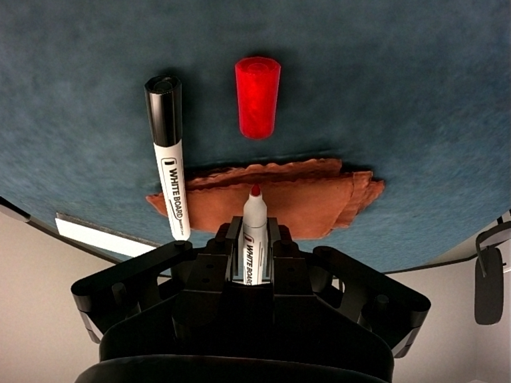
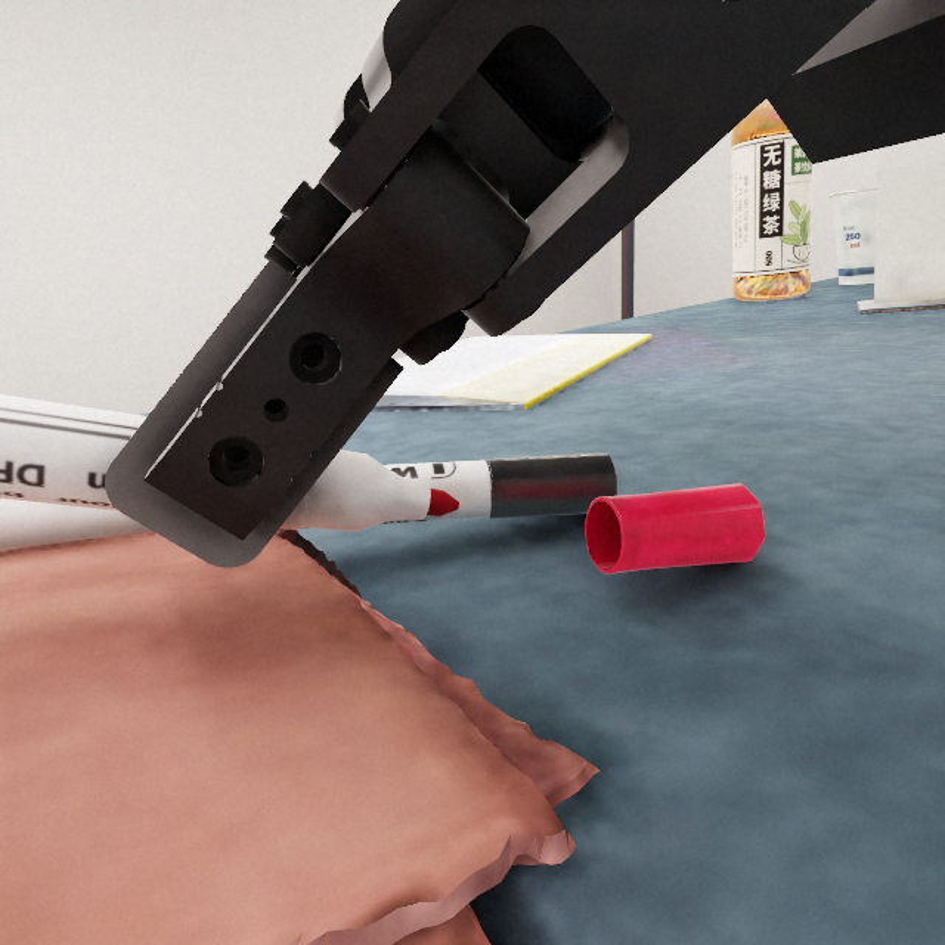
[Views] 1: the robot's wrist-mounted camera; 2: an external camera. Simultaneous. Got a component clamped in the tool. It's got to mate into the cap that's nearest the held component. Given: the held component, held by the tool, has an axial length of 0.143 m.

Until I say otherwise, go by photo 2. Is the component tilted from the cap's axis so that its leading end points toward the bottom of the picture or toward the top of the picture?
Down
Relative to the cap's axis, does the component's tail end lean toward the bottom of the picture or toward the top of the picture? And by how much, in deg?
11° up
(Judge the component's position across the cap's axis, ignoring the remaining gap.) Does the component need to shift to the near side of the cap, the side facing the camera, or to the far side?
far
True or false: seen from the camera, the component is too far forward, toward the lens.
True
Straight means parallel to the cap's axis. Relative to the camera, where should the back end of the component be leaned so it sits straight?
Away from the camera
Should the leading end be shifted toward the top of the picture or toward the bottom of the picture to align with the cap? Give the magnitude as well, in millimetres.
7.5 mm down
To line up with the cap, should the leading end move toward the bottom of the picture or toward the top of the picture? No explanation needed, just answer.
Down
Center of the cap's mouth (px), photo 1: (256, 128)
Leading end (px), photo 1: (256, 184)
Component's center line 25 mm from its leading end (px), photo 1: (254, 217)
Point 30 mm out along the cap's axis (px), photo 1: (256, 173)
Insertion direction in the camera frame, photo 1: [0.01, -0.61, -0.79]
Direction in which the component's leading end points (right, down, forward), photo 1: [0.03, -0.75, -0.66]
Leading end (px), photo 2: (457, 505)
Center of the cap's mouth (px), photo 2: (603, 535)
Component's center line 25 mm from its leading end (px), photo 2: (310, 486)
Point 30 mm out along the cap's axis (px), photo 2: (452, 549)
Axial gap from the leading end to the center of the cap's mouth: 29.3 mm
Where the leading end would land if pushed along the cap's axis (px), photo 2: (607, 494)
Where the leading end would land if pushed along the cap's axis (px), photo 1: (256, 140)
